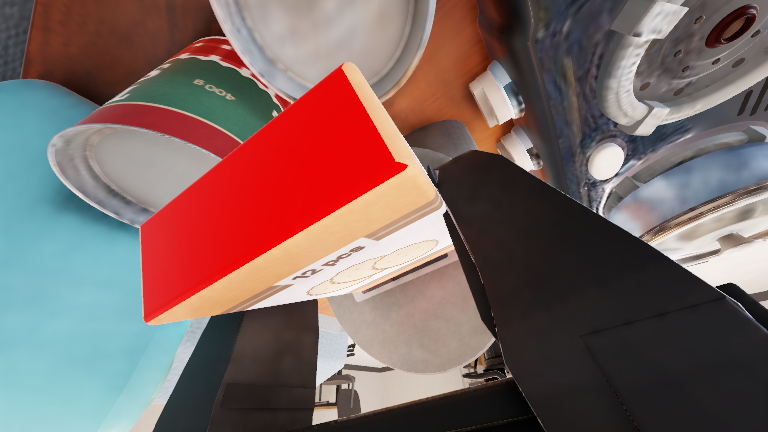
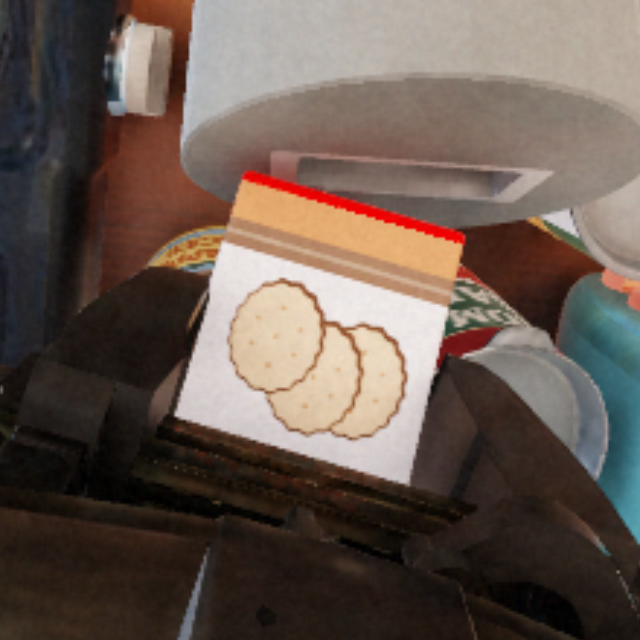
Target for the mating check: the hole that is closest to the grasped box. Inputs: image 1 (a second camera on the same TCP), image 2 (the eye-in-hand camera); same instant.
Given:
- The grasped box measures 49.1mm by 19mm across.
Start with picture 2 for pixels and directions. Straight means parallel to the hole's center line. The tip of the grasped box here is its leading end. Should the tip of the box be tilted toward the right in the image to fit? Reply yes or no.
no

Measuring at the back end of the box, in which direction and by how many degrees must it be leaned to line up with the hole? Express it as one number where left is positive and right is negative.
-14°

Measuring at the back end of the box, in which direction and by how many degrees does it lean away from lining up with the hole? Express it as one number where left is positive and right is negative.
+14°

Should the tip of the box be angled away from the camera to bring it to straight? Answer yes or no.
yes

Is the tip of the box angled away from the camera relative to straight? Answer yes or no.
no

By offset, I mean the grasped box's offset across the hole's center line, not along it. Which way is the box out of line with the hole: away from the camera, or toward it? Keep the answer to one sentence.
It is out of line toward the camera.

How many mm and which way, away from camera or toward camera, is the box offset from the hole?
1.9 mm toward the camera.

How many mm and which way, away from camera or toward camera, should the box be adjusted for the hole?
1.9 mm away from the camera.

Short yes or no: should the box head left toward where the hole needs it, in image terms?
No

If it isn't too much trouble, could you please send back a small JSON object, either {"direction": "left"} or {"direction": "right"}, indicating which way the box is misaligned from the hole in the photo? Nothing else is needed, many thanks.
{"direction": "left"}

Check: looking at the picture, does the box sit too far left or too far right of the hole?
Too far left
